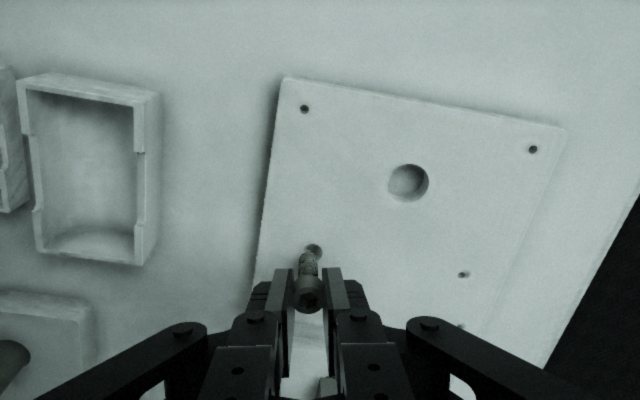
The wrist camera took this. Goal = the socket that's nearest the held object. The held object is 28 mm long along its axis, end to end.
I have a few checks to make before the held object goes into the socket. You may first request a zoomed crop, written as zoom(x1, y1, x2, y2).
zoom(260, 220, 360, 320)
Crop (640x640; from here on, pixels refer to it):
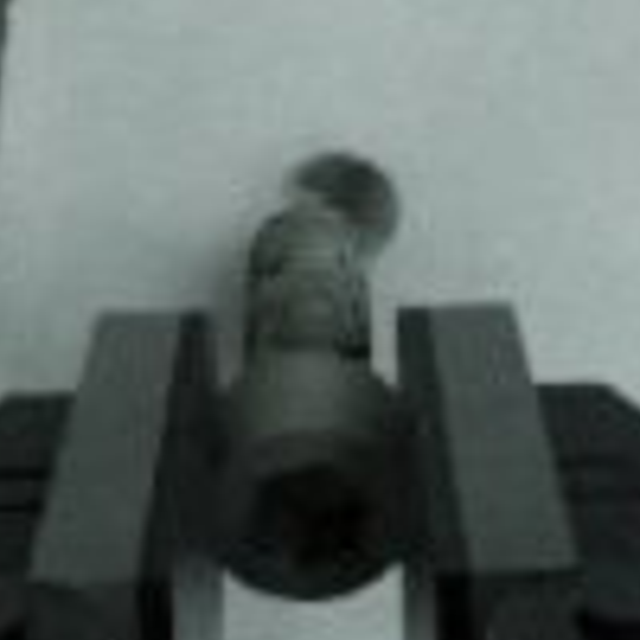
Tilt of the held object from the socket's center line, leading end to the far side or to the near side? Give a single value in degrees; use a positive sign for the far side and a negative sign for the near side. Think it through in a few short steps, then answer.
Leading end at (308, 256)
20 mm back along its center line: (308, 436)
If it were straight, that would be at (308, 441)
The difference has a component of 5.5 px to the near side
At about 13.71 px/mm, that's 5.5 / 13.71 = 0.4 mm
Its tail end leans asin(0.4 / 20) = 1° that way, so its leading end points to the far side
Answer: 1
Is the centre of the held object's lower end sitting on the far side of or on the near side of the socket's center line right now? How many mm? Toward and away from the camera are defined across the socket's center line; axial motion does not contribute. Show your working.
Leading end at (308, 256), socket at (334, 212)
Gap along the axis ≈ 2.6 mm
Pushed straight in, it lands at (308, 235)
Its miss has a component of 22.5 px to the far side
Scale that way ≈ 12.66 px/mm
Offset = 22.5 / 12.66 = 1.8 mm
Answer: 1.8 mm to the far side
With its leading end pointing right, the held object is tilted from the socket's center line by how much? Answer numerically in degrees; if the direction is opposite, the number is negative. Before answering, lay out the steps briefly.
Leading end at (308, 256)
20 mm back along its center line: (308, 436)
If it were straight, that would be at (308, 441)
The difference has a component of 0.6 px right
At about 16.79 px/mm, that's 0.6 / 16.79 = 0.0 mm
Its tail end leans asin(0.0 / 20) = 0° that way
Answer: 0
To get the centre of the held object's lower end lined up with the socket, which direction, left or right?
Right
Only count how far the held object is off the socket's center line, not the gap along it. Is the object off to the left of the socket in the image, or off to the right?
It's off to the left.
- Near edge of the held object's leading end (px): (307, 204)
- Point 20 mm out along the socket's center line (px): (337, 390)
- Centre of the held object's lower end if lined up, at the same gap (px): (334, 233)
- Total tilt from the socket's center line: 1°
